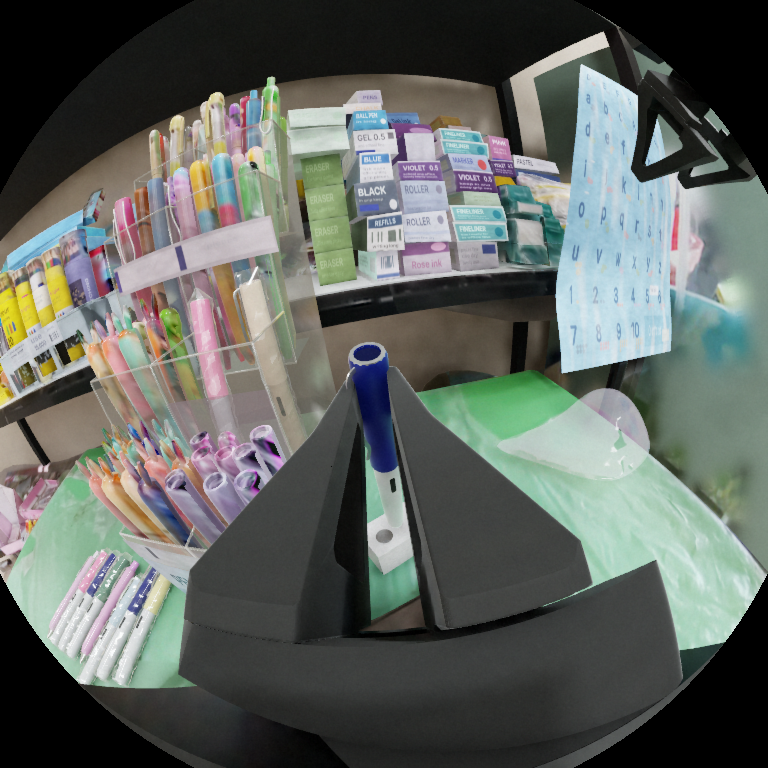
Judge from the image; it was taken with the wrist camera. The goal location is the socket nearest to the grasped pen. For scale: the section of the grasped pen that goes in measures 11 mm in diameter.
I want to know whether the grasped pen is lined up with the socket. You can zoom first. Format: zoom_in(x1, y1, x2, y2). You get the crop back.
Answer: zoom_in(340, 460, 440, 560)
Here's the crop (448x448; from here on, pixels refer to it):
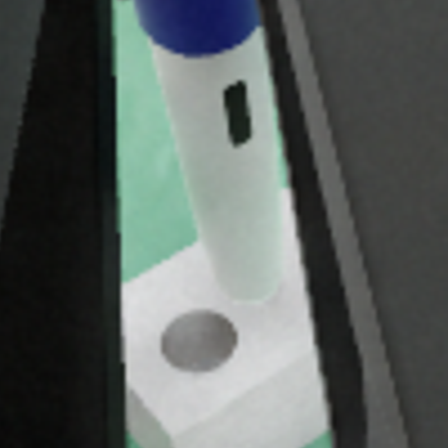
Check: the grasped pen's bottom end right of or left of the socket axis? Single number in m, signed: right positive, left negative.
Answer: 0.010
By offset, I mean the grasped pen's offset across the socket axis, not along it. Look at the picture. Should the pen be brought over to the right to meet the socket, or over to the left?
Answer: left
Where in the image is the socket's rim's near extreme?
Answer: (204, 373)
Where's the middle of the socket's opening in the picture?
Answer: (198, 341)
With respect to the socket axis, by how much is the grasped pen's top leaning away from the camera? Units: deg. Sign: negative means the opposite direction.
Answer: -14
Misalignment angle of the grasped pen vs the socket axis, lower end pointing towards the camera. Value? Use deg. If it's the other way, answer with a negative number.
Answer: -14
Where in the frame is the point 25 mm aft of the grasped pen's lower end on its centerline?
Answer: (238, 216)
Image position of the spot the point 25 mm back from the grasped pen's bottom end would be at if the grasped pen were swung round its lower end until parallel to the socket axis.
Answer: (232, 179)
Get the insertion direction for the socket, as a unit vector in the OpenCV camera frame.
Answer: [0.12, 0.87, 0.49]
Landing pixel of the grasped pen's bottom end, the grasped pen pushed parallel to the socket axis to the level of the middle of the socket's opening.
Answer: (259, 336)
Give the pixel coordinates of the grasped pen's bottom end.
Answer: (249, 279)
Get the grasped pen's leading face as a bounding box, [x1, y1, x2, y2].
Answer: [218, 251, 280, 308]
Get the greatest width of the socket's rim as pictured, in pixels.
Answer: 78
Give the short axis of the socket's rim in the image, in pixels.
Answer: 63
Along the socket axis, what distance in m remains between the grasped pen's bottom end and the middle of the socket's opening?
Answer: 0.017 m
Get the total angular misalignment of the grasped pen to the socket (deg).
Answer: 14
